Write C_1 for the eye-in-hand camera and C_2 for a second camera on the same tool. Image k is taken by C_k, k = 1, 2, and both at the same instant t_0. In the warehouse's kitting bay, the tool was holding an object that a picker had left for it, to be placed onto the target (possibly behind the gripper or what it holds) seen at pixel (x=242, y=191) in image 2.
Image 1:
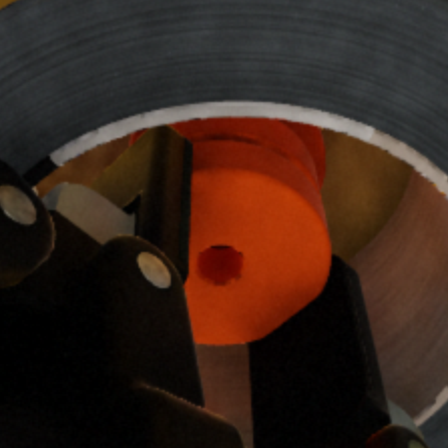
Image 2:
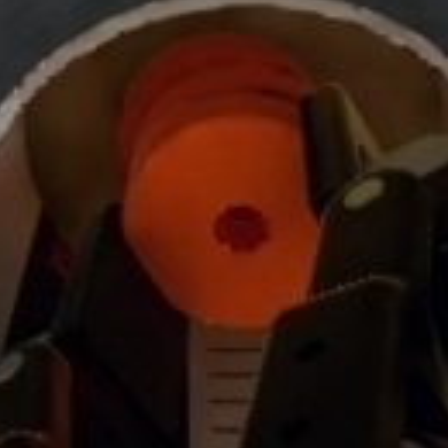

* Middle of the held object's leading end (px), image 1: x=219, y=229
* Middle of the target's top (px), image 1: x=219, y=221
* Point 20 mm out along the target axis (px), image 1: x=222, y=299
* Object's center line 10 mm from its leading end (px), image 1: x=220, y=265
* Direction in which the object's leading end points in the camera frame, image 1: [-0.04, -0.42, 0.91]
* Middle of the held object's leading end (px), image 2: x=243, y=198
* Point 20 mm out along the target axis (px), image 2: x=249, y=254
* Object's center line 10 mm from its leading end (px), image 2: x=242, y=229
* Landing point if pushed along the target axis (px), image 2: x=242, y=191
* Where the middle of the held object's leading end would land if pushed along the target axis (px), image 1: x=219, y=220
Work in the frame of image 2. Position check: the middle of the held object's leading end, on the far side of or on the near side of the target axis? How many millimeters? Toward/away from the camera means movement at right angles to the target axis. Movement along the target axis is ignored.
0 mm
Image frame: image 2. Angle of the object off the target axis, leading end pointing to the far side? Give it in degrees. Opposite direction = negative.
0.3
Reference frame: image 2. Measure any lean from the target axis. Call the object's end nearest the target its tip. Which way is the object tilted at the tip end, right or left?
Right
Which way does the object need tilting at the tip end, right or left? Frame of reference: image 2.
Left
